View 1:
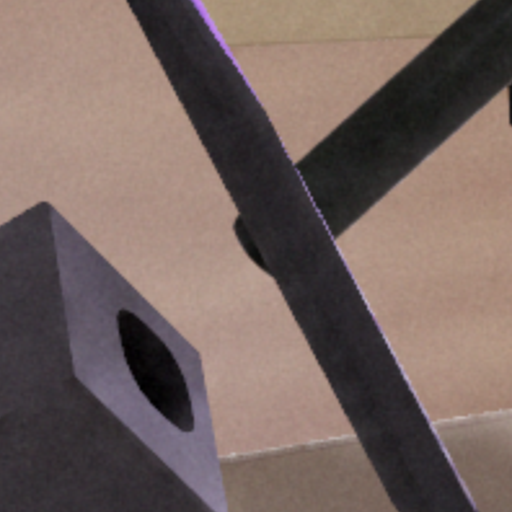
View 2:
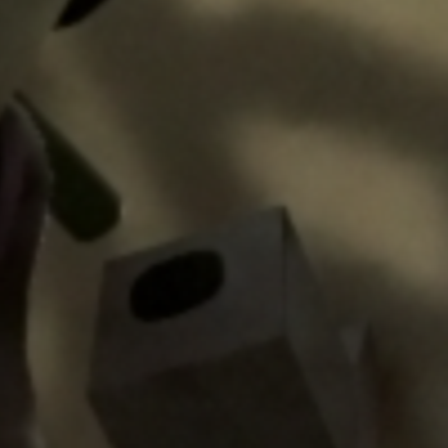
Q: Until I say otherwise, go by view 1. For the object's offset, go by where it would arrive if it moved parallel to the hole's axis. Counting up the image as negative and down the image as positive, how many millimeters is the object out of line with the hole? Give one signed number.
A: -5 mm
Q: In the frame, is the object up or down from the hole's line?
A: It's up from the line in the frame.
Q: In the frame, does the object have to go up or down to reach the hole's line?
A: It has to go down in the frame.
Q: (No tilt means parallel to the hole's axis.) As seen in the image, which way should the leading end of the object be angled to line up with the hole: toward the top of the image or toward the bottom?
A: top
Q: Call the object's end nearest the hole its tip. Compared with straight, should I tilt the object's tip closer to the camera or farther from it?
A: Farther from the camera.
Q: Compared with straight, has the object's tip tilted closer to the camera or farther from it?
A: Closer to the camera.
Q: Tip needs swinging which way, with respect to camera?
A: Away from the camera.
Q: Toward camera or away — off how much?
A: 2 mm away from the camera.
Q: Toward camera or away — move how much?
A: 2 mm toward the camera.
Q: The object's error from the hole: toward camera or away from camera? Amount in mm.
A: Away from camera, 2 mm.
